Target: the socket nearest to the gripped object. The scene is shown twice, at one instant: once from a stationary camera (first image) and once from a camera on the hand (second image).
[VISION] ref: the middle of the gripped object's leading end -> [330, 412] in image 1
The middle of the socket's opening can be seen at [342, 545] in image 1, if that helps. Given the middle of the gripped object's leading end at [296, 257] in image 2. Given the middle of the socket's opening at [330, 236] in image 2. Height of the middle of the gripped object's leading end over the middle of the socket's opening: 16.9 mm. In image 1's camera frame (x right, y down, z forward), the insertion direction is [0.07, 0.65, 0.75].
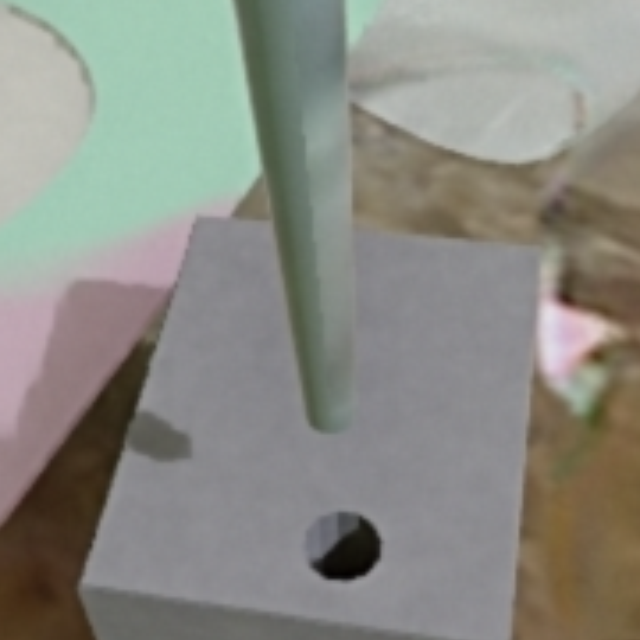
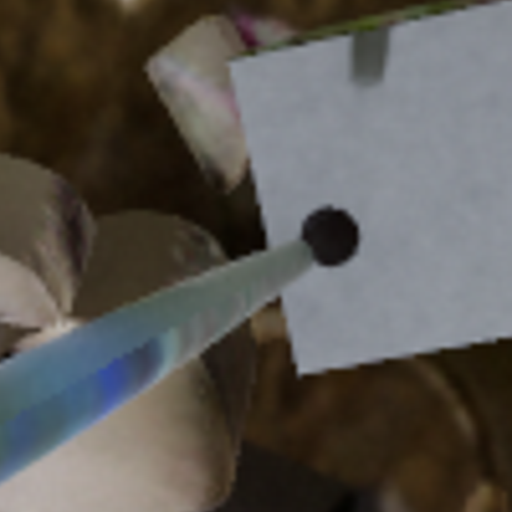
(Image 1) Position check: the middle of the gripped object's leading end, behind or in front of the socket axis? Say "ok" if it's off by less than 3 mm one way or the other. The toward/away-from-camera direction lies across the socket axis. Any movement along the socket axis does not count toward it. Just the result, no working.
ok
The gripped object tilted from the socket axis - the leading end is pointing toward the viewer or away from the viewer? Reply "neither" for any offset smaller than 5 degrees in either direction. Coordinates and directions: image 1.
neither
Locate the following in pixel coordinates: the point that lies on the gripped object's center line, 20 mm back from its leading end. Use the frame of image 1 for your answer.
[312, 202]
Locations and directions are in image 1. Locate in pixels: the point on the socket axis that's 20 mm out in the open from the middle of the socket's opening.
[334, 392]
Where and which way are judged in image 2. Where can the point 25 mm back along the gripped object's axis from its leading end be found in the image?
[231, 296]
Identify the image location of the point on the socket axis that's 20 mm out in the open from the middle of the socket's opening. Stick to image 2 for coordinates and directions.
[285, 267]
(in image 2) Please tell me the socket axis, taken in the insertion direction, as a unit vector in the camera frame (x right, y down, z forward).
[0.28, -0.15, 0.95]
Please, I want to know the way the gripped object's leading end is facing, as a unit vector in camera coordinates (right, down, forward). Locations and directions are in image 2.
[0.27, -0.13, 0.95]
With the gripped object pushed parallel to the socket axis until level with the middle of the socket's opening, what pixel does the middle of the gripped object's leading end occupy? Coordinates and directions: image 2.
[333, 232]
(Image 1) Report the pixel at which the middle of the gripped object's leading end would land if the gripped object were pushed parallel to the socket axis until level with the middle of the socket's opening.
[338, 539]
